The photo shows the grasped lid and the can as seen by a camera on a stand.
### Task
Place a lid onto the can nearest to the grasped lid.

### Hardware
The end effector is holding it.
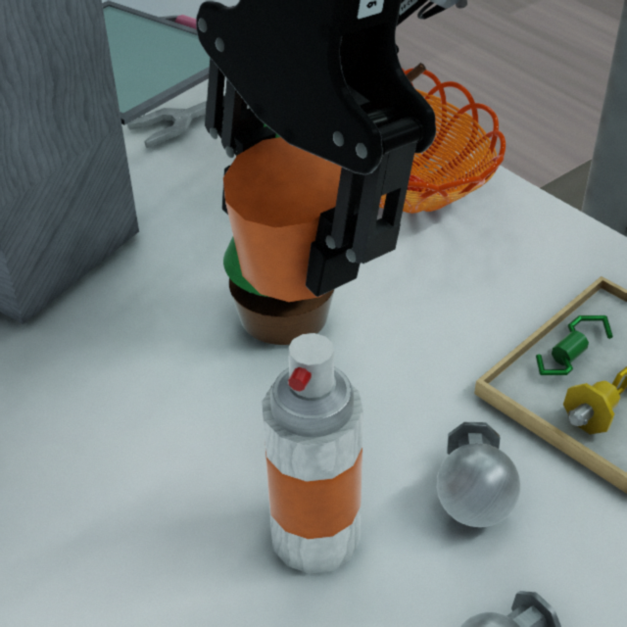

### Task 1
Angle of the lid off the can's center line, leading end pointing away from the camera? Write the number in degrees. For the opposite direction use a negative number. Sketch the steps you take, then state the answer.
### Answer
Leading end at [297, 255]
30 mm back along its center line: [288, 199]
If it were straight, that would be at [295, 189]
The difference has a component of 8.8 px nearer to the camera
At about 1.73 px/mm, that's 8.8 / 1.73 = 5.1 mm
Its back end leans asin(5.1 / 30) = 10° that way, so its leading end points further from the camera
Final answer: 10
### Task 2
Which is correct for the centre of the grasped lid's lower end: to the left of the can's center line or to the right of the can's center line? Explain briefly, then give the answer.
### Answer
Leading end at [297, 255], can at [311, 348]
Gap along the axis ≈ 50.2 mm
Pushed straight on, it lands at [300, 352]
Its miss has a component of 10.4 px to the left
Scale that way ≈ 2.49 px/mm
Offset = 10.4 / 2.49 = 4.2 mm
Final answer: left
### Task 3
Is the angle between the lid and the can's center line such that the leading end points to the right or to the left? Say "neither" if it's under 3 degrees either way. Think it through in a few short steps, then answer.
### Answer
Leading end at [297, 255]
30 mm back along its center line: [288, 199]
If it were straight, that would be at [295, 189]
The difference has a component of 6.9 px to the left
At about 2.89 px/mm, that's 6.9 / 2.89 = 2.4 mm
Its back end leans asin(2.4 / 30) = 5° that way, so its leading end points to the right
Final answer: right
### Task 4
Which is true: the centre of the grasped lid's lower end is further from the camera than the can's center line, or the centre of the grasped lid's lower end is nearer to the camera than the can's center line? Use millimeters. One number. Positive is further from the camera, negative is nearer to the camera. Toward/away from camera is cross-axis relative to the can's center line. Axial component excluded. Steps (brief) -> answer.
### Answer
Leading end at [297, 255], can at [311, 348]
Gap along the axis ≈ 50.2 mm
Pushed straight on, it lands at [300, 352]
Its miss has a component of 3.1 px nearer to the camera
Scale that way ≈ 1.77 px/mm
Offset = 3.1 / 1.77 = 1.8 mm
Final answer: -1.8
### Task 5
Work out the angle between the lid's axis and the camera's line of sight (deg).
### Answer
41 degrees
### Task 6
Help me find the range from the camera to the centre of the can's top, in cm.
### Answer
42.1 cm
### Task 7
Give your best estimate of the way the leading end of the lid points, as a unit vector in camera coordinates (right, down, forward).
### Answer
[0.09, 0.60, 0.80]
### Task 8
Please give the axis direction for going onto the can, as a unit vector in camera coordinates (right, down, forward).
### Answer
[0.01, 0.73, 0.68]
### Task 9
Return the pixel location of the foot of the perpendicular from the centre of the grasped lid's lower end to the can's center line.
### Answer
[308, 252]
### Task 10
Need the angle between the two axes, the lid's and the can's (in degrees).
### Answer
11 degrees
